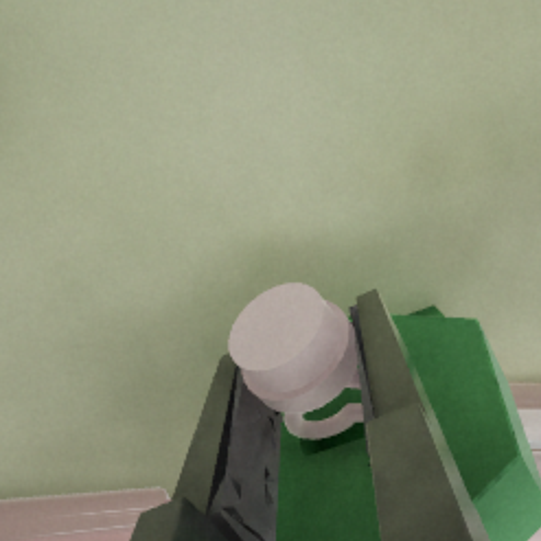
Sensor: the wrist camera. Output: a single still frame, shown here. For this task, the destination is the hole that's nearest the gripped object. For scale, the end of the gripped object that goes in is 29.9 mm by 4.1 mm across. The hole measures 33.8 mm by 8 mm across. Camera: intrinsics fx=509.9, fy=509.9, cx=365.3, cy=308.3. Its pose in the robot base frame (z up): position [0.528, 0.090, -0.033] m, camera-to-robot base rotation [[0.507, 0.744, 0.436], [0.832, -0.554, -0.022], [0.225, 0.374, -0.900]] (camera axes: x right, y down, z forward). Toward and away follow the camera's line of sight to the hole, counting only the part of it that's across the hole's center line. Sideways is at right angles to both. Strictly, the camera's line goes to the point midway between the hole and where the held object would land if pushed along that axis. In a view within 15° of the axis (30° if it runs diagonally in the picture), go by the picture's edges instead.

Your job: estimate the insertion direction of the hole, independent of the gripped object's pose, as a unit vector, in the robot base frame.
[0.97, 0.00, -0.25]
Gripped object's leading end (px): (360, 423)
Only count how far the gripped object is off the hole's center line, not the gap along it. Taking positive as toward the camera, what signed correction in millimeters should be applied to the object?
-1.9 mm
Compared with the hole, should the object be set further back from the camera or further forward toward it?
Further back
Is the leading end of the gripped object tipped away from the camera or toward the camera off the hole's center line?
Away
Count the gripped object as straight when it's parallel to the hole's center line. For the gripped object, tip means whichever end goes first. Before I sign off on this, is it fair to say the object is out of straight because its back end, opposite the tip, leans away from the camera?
No
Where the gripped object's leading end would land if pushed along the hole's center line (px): (365, 428)
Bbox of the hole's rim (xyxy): [299, 391, 429, 453]
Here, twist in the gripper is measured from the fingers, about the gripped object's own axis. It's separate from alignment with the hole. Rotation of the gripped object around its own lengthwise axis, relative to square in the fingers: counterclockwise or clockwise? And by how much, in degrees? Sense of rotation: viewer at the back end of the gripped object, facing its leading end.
Clockwise, 6°
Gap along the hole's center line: 2.6 mm
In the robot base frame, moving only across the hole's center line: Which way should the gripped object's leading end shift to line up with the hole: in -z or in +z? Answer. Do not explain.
-z
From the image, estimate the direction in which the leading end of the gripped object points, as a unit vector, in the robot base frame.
[0.94, -0.04, -0.34]
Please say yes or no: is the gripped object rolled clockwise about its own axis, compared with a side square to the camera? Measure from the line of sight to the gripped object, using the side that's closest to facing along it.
Yes
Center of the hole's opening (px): (362, 422)
